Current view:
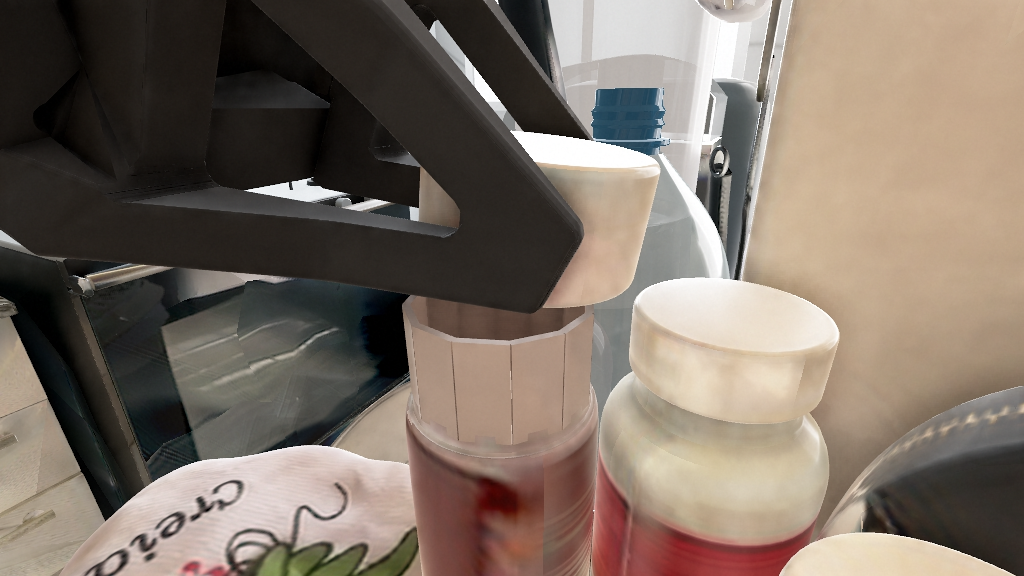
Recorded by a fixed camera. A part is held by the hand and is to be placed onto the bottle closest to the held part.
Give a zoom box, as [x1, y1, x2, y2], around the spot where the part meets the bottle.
[330, 30, 760, 460]
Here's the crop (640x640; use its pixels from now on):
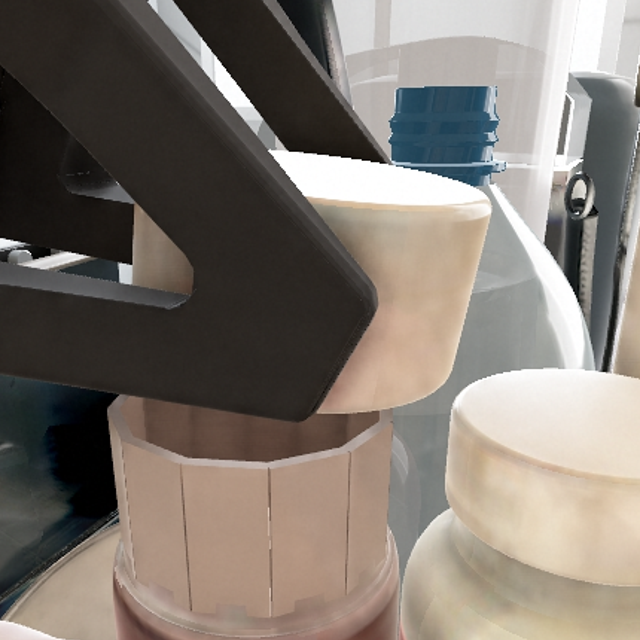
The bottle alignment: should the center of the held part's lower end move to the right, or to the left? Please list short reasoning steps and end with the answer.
Bottom at (290, 347), bottle at (251, 400)
Gap along the axis ≈ 4.6 mm
Pushed straight on, it lands at (290, 381)
Its miss has a component of 38.8 px to the right
Scale that way ≈ 8.02 px/mm
Offset = 38.8 / 8.02 = 4.8 mm
So: Left
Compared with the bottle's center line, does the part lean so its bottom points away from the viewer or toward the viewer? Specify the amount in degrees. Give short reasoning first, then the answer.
Bottom at (290, 347)
20 mm back along its center line: (311, 185)
If it were straight, that would be at (289, 183)
The difference has a component of 0.8 px toward the viewer
At about 1.02 px/mm, that's 0.8 / 1.02 = 0.8 mm
Its tail end leans asin(0.8 / 20) = 2° that way, so its bottom points away from the viewer
So: 2 deg away
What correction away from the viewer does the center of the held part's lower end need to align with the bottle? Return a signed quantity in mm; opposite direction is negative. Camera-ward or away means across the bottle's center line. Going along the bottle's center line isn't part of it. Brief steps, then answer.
Bottom at (290, 347), bottle at (251, 400)
Gap along the axis ≈ 4.6 mm
Pushed straight on, it lands at (290, 381)
Its miss has a component of 18.5 px away from the viewer
Scale that way ≈ 3.08 px/mm
Offset = 18.5 / 3.08 = 6.0 mm
So: -6.0
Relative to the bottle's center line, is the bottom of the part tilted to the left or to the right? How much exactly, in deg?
7 deg left
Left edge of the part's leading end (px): (132, 330)
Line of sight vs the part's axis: 69 deg
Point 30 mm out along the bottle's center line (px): (244, 136)
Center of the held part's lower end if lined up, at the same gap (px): (250, 364)
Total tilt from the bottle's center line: 8 deg
